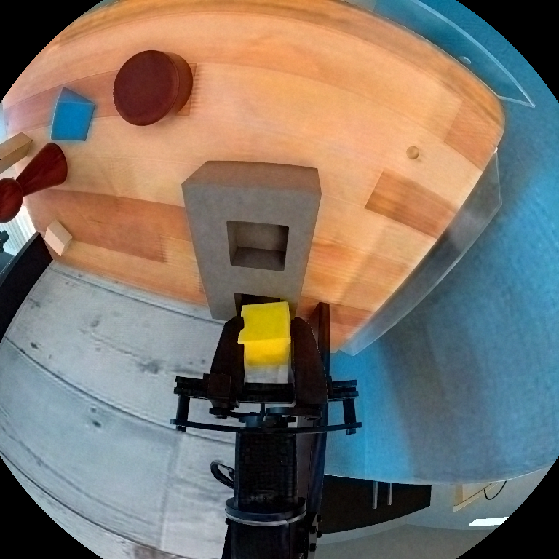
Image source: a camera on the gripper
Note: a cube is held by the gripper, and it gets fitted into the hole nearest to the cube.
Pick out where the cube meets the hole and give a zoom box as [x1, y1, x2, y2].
[200, 270, 320, 390]
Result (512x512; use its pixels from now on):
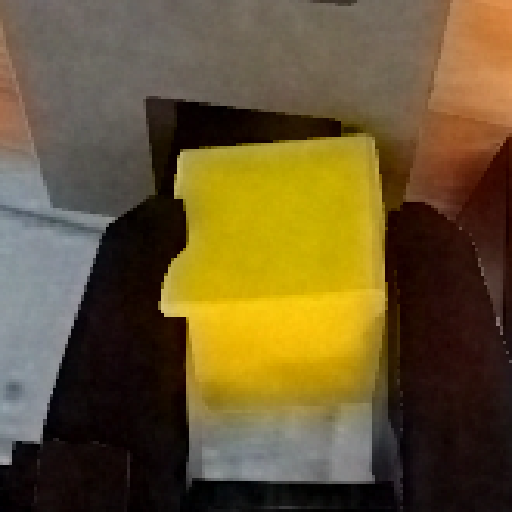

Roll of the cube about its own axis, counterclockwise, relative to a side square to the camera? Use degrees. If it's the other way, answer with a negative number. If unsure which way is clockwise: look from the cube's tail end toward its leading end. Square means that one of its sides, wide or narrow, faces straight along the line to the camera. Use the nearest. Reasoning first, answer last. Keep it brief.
Across its leading end, its midline runs from (198, 209) to (381, 194)
Square to the camera, that would run from (196, 200) to (381, 204)
So it's rolled about 9° counterclockwise
Answer: 9

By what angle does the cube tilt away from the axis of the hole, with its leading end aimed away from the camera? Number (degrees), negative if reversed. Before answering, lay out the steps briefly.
If it were straight, the cube would be seen about 57° from end-on
It's seen about 50° from end-on
Its tail end leans 57 - 50 = 7° towards the camera, so its leading end points away from the camera
Answer: 7

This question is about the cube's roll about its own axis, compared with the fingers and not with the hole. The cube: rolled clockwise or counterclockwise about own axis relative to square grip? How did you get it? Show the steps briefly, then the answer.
Across its leading end, its midline runs from (198, 209) to (381, 194)
Square in the fingers, that would run from (196, 200) to (381, 204)
So it's rolled about 9° counterclockwise
Answer: Counterclockwise

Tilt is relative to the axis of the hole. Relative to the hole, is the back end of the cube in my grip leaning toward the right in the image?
Yes

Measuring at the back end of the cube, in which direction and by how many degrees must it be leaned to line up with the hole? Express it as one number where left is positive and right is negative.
+5°

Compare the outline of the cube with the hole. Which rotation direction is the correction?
Clockwise

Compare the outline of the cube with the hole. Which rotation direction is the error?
Counterclockwise

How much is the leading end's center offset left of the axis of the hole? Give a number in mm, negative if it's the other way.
-7.9

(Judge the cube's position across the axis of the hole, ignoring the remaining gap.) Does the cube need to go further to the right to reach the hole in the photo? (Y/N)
N
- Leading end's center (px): (288, 202)
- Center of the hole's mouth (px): (242, 166)
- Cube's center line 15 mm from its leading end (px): (287, 282)
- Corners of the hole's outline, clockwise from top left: (143, 95), (343, 119), (330, 227), (157, 205)
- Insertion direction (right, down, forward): [0.09, -0.73, 0.68]
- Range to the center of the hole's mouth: 15.2 cm
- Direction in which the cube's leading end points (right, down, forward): [-0.02, -0.64, 0.77]
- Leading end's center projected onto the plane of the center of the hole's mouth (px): (293, 173)
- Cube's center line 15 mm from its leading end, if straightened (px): (276, 288)
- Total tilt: 9 degrees
